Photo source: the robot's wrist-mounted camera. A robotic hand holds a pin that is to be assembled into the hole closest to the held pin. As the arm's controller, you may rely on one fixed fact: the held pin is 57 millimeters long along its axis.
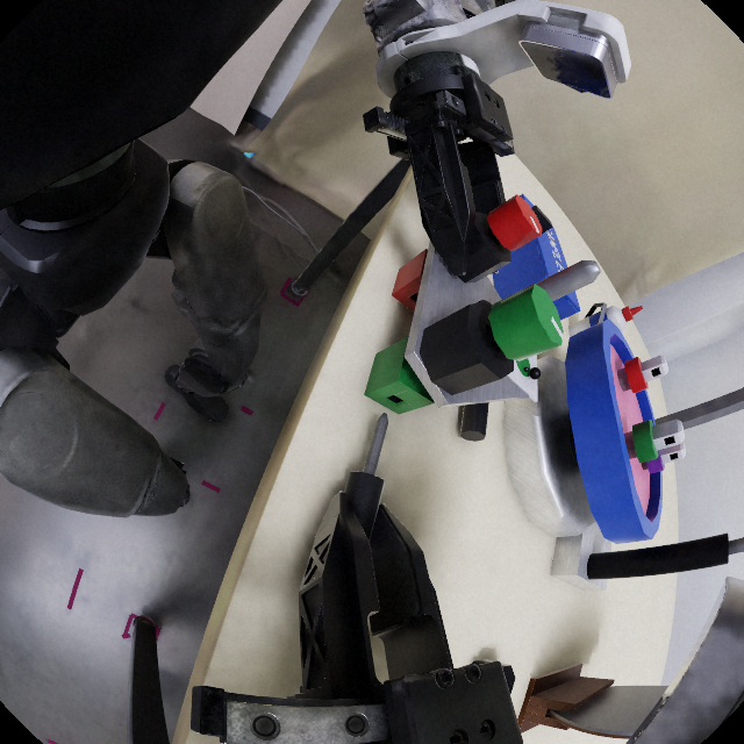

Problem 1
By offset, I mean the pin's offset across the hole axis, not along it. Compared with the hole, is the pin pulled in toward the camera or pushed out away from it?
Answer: Pulled in
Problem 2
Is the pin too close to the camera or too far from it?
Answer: Too close
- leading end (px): (385, 413)
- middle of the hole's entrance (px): (394, 400)
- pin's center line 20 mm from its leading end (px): (373, 456)
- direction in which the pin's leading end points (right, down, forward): [0.25, -0.83, 0.49]
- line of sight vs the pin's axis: 66 degrees
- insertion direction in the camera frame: [0.25, -0.83, 0.51]
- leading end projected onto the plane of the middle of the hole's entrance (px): (389, 394)
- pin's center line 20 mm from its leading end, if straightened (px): (373, 455)
